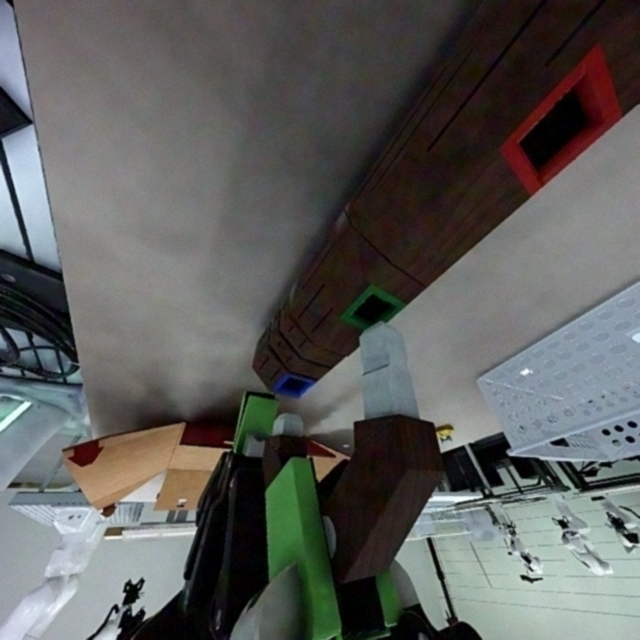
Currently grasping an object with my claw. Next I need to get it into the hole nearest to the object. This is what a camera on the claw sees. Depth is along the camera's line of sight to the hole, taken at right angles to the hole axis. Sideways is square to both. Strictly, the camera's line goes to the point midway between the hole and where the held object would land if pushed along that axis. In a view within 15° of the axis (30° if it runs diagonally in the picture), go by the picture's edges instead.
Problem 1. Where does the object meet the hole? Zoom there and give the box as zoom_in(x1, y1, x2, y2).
zoom_in(280, 220, 510, 450)
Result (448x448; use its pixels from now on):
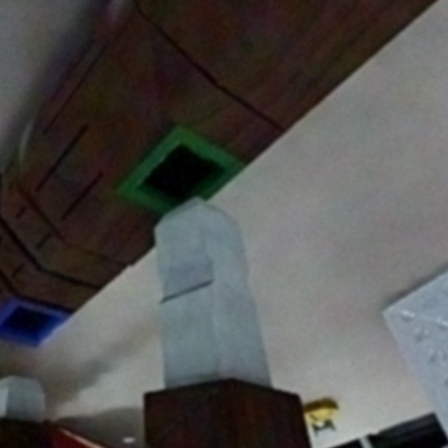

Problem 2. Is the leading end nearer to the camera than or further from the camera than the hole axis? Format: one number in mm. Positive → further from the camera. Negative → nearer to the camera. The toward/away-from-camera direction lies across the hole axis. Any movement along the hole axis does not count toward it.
0.0

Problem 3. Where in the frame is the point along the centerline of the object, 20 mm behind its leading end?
[206, 307]

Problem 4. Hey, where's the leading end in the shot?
[194, 212]

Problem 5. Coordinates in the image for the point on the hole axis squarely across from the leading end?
[193, 212]

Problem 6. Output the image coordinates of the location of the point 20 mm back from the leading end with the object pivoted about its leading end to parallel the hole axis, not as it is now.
[226, 296]

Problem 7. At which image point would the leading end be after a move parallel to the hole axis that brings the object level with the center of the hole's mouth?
[181, 178]

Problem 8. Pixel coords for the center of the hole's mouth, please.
[180, 179]

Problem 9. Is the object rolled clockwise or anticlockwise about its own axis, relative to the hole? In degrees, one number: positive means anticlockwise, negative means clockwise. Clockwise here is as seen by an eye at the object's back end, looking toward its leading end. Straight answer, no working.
-1

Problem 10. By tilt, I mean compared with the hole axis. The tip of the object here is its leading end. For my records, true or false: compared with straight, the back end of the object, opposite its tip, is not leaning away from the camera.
False

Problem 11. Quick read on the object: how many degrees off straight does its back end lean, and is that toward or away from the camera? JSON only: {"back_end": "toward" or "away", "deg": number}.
{"back_end": "away", "deg": 8}

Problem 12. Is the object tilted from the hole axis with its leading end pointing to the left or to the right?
right
